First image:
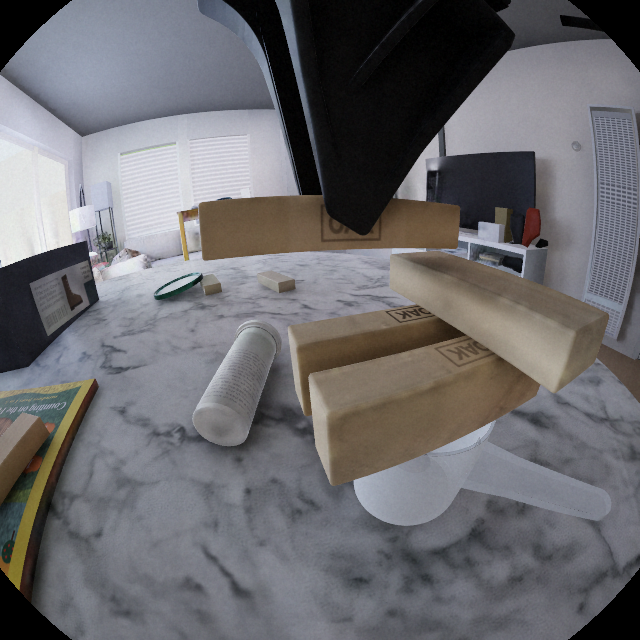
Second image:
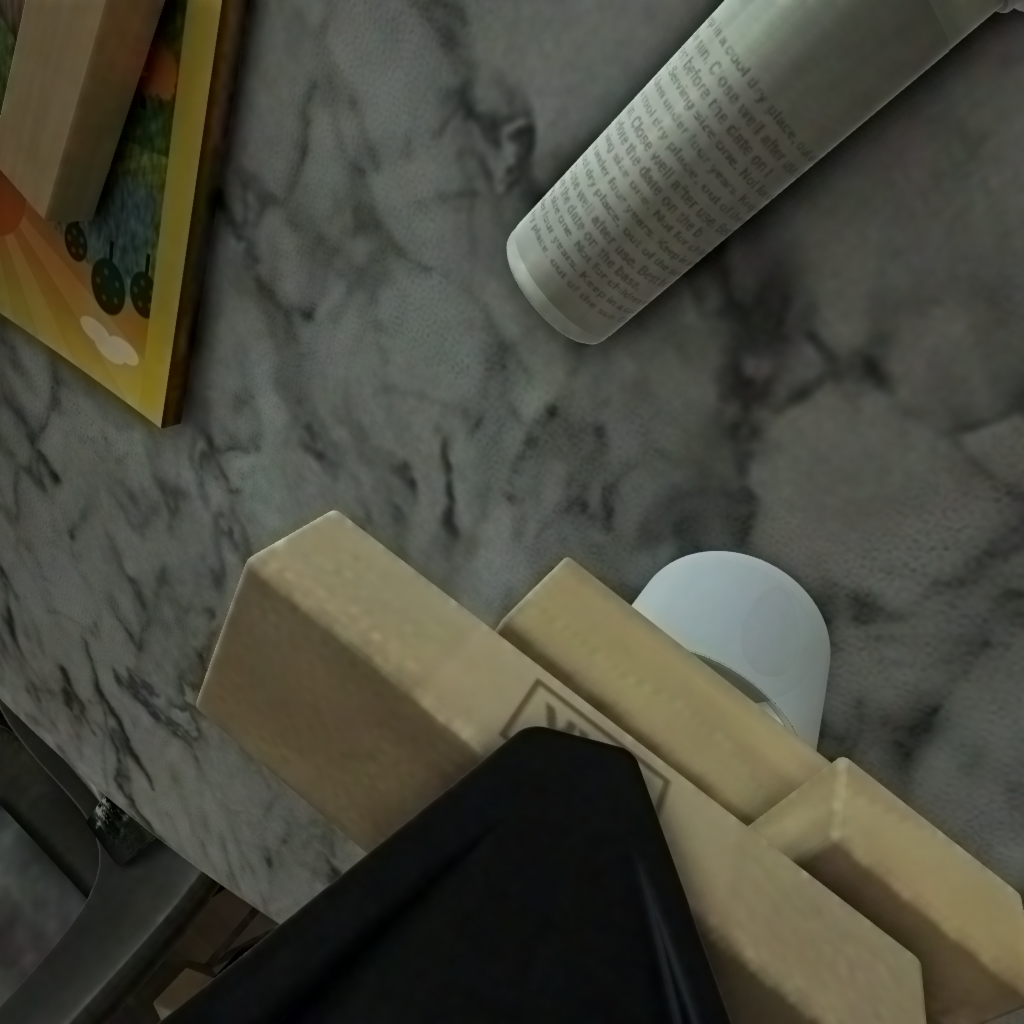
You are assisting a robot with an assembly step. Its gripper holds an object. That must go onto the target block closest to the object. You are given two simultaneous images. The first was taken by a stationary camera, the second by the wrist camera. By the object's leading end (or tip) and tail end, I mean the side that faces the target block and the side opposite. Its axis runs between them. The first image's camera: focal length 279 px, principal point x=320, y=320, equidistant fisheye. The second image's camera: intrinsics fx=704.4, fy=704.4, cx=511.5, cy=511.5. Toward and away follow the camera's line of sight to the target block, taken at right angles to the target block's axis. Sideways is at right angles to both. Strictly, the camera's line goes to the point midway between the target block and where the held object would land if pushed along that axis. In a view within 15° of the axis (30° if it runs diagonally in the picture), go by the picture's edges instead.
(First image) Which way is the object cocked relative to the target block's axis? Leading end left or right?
Left

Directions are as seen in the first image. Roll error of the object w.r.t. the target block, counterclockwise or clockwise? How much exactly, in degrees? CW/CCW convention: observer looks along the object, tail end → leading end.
0°

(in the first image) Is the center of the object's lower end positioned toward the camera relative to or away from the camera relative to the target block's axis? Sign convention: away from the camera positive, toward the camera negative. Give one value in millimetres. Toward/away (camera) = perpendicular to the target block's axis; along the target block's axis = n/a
9

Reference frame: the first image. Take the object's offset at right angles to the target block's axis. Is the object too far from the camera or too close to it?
Too far from the camera, by 9 mm.

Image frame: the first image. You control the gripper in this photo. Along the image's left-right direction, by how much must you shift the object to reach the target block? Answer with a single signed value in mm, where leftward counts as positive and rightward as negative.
-8 mm

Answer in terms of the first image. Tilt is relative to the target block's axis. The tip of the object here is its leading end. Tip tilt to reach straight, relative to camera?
2° away from the camera.

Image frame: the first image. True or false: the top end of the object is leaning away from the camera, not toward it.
True
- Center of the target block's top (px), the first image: x=364, y=321
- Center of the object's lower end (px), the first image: x=336, y=244
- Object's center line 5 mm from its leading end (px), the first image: x=336, y=228
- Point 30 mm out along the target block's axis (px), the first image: x=363, y=216
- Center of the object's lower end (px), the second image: x=553, y=777
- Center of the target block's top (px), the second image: x=596, y=742
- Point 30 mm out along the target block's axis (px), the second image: x=501, y=905
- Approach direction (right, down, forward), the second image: [0.45, -0.34, 0.82]
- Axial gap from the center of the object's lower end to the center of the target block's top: 21 mm
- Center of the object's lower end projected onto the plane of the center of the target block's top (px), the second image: x=615, y=678
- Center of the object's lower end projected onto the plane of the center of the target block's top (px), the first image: x=338, y=310
